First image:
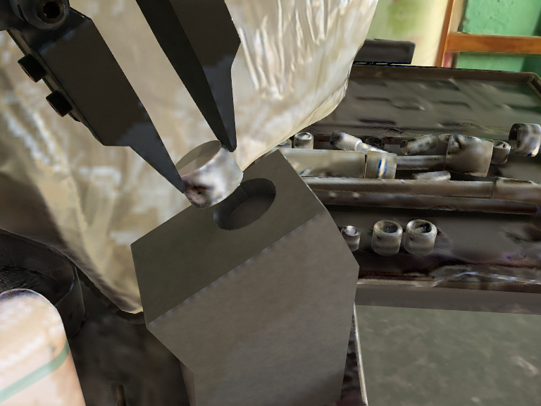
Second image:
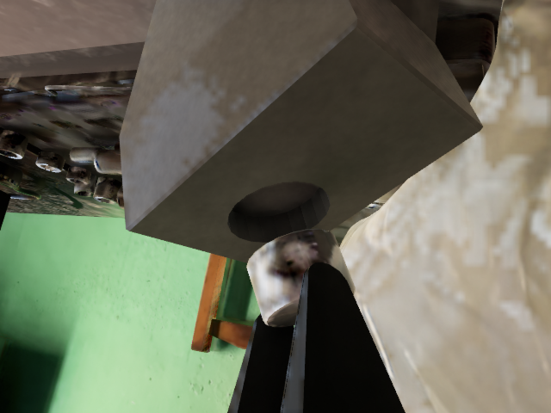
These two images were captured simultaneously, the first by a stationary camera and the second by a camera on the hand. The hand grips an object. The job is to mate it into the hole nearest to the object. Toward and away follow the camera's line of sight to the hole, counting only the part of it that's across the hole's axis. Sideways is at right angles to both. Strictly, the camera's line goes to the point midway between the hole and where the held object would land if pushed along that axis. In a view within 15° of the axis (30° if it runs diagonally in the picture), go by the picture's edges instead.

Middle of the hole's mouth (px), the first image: (244, 203)
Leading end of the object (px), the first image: (218, 189)
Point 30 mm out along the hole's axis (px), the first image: (195, 132)
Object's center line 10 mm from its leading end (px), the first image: (200, 163)
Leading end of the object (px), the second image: (290, 251)
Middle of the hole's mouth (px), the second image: (279, 214)
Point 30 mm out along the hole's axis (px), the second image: (314, 346)
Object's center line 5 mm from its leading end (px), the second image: (298, 273)
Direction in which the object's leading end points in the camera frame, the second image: [-0.31, -0.84, 0.45]
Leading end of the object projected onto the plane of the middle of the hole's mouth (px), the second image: (276, 199)
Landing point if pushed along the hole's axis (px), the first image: (238, 217)

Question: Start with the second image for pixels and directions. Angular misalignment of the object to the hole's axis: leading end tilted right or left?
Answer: Left

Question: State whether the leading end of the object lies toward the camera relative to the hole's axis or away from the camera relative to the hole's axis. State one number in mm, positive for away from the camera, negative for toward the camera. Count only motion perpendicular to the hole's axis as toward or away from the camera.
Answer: -6

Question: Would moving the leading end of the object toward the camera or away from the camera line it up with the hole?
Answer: Away

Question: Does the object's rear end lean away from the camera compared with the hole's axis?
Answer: Yes

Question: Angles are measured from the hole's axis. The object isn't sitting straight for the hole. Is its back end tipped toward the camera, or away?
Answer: Away

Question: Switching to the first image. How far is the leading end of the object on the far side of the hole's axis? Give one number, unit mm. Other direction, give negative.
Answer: -4
